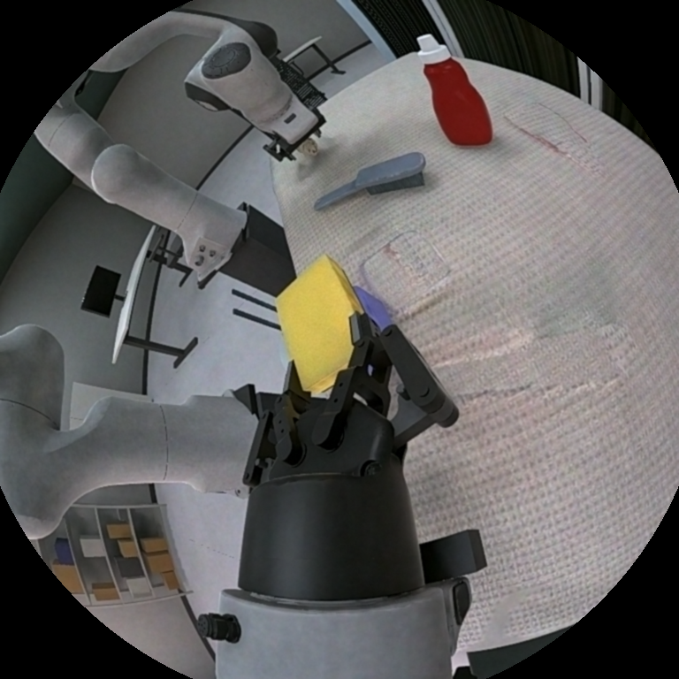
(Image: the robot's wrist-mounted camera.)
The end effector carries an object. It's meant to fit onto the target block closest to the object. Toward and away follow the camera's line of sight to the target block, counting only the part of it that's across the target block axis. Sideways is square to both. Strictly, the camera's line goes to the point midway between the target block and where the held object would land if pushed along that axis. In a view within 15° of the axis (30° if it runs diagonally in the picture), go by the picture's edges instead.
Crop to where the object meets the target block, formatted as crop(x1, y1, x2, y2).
crop(200, 210, 410, 420)
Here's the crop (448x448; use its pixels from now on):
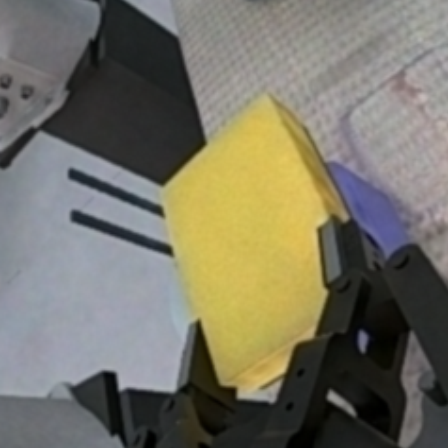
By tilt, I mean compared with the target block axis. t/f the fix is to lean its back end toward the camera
true
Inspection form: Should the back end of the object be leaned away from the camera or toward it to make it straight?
The back end should be leaned 2° toward the camera.
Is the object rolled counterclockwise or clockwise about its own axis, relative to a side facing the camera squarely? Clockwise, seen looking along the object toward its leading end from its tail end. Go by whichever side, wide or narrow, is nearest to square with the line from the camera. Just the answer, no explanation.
clockwise
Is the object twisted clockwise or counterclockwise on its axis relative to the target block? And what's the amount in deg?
counterclockwise, 3°
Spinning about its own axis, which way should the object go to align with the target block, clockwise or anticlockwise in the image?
It should go clockwise.
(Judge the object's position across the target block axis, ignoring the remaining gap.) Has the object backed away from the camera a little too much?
No
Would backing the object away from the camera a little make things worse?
No
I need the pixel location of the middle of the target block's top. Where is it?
[294, 255]
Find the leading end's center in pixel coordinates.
[284, 250]
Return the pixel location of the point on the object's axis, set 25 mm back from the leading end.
[245, 232]
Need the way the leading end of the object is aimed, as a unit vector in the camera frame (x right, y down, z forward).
[0.58, 0.24, 0.78]
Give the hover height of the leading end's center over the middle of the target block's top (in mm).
15 mm
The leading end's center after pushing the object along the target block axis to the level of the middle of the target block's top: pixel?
[304, 259]
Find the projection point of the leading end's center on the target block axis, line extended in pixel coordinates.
[274, 246]
